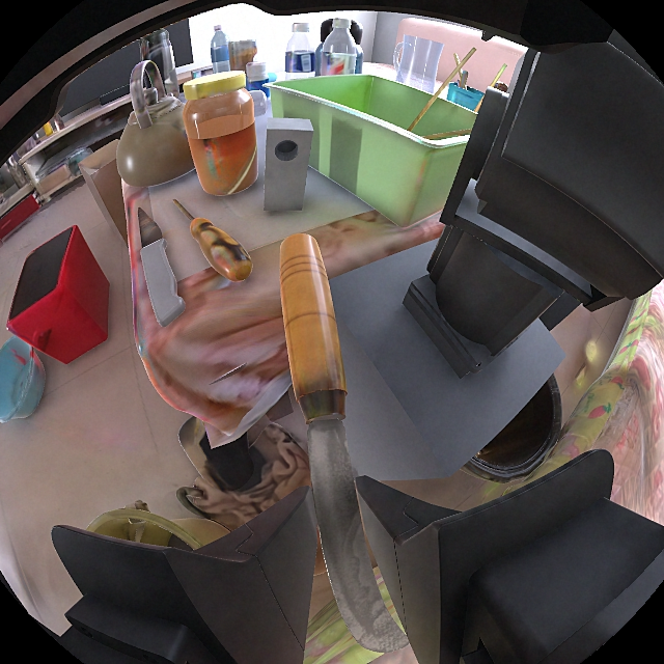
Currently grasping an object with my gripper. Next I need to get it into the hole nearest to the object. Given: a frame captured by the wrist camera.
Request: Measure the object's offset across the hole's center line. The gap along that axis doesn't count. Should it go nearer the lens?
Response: No
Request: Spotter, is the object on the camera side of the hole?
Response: Yes
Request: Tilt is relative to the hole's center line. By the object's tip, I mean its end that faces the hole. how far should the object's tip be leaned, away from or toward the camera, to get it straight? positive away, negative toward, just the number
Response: -2°
